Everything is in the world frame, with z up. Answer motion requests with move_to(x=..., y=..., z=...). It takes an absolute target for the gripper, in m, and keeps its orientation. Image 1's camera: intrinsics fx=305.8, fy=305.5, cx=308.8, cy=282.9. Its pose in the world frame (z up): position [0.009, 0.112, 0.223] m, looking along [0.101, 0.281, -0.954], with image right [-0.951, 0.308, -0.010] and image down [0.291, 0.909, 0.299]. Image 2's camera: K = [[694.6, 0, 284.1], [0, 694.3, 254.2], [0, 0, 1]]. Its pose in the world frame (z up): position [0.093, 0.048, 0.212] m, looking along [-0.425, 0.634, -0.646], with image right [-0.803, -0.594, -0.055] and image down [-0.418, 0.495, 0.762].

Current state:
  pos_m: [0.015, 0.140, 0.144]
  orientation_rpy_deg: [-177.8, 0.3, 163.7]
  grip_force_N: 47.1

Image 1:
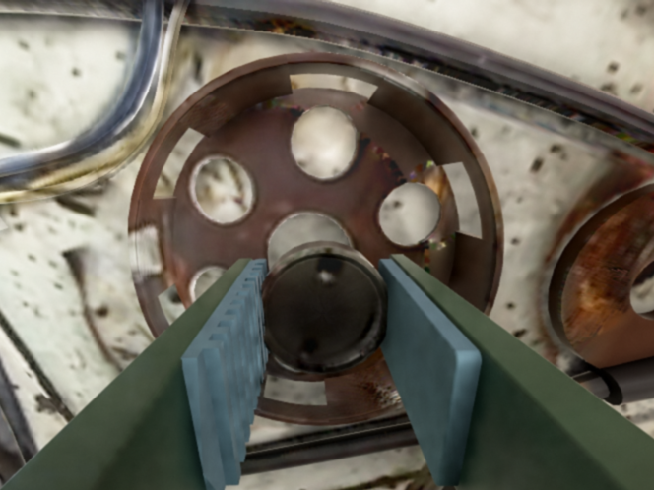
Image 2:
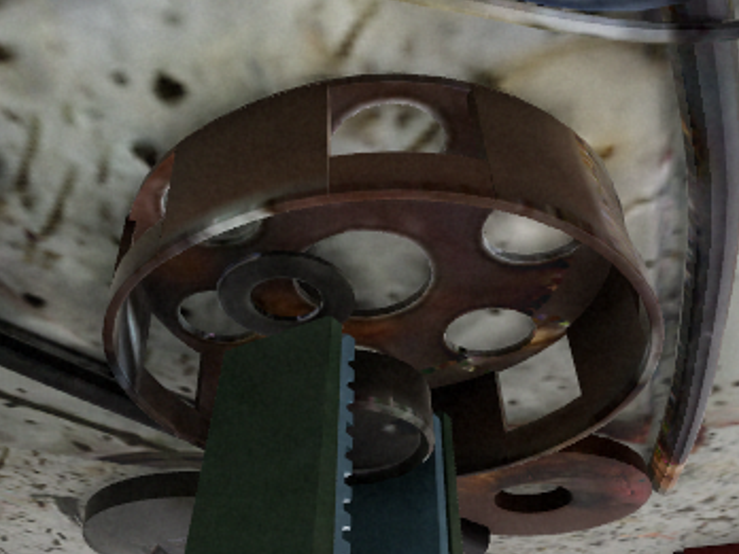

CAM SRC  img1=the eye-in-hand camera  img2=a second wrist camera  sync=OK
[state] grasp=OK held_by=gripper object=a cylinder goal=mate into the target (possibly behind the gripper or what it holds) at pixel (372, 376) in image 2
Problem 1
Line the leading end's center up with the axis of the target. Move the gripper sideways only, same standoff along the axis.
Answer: move_to(x=0.014, y=0.133, z=0.144)
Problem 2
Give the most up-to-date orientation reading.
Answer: [-177.8, 0.3, 163.7]
